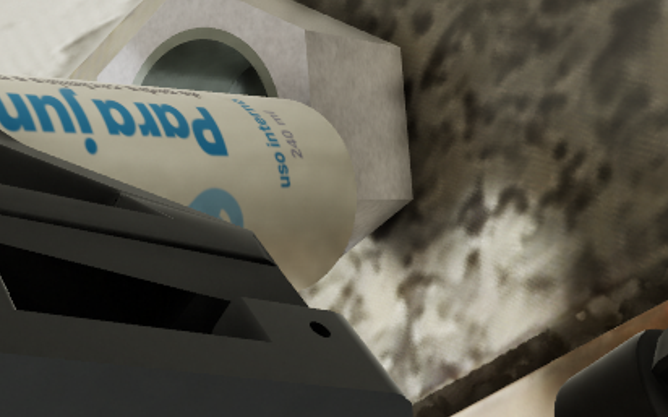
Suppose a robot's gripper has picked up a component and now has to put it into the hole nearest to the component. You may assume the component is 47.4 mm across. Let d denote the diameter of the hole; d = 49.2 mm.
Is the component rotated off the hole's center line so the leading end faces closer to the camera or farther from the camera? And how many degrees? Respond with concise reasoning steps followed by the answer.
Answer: If it were straight, the component would be seen about 37° from end-on
It's seen about 37° from end-on
Its rear end leans 37 - 37 = 0°
Answer: 0°
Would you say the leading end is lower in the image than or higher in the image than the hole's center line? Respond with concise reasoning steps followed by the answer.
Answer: Leading end at (274,196), hole at (197,133)
Gap along the axis ≈ 6.6 mm
Pushed straight in, it lands at (290,196)
Its miss has a component of 60.2 px down in the image
Scale that way ≈ 3.94 px/mm
Offset = 60.2 / 3.94 = 15.3 mm
Answer: lower
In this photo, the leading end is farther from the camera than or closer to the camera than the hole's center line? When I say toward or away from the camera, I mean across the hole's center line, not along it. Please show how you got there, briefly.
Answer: Leading end at (274,196), hole at (197,133)
Gap along the axis ≈ 6.6 mm
Pushed straight in, it lands at (290,196)
Its miss has a component of 94.5 px closer to the camera
Scale that way ≈ 3.08 px/mm
Offset = 94.5 / 3.08 = 30.7 mm
Answer: closer
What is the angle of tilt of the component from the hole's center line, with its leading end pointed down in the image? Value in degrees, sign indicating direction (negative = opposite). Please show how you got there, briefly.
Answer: Leading end at (274,196)
20 mm back along its center line: (221,197)
If it were straight, that would be at (221,196)
The difference has a component of 0.7 px down in the image
At about 4.37 px/mm, that's 0.7 / 4.37 = 0.2 mm
Its rear end leans asin(0.2 / 20) = 1° that way, so its leading end points up in the image
Answer: -1
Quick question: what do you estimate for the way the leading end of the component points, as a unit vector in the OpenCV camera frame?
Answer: [0.63, -0.02, 0.78]
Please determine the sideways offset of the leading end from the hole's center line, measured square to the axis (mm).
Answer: 34.3 mm
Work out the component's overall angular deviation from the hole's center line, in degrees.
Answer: 0°
